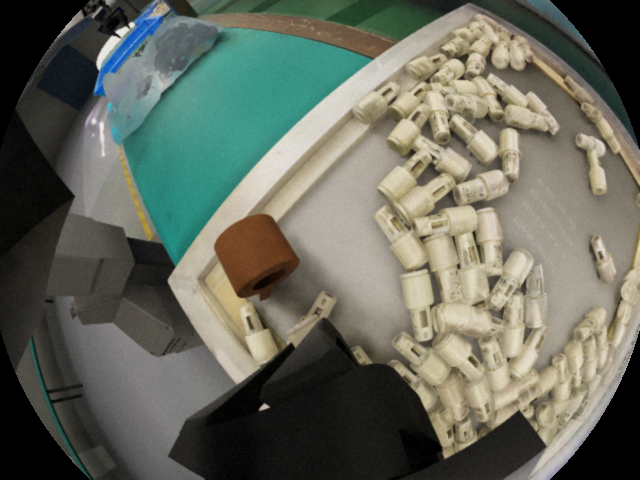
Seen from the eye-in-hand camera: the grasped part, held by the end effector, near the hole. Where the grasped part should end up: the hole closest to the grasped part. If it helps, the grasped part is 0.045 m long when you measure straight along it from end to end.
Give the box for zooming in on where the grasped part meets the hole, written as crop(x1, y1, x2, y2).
crop(220, 250, 330, 360)
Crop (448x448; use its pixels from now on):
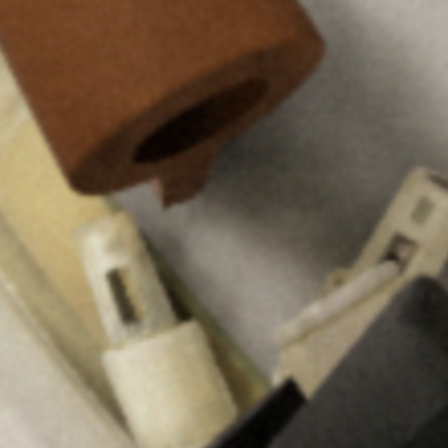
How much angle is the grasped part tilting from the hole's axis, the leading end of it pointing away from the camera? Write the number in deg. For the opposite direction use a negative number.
0
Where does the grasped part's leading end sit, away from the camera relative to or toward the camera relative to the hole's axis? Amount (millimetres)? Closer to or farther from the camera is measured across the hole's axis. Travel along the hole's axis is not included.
Hard to tell from this view: somewhere between 9.0 mm toward and 2.0 mm away. A closer look or another angle would help.
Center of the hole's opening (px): (201, 122)
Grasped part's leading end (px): (329, 295)
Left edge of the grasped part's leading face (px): (267, 333)
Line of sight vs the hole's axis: 77°
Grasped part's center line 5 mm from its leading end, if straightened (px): (350, 327)
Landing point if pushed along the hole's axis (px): (213, 108)
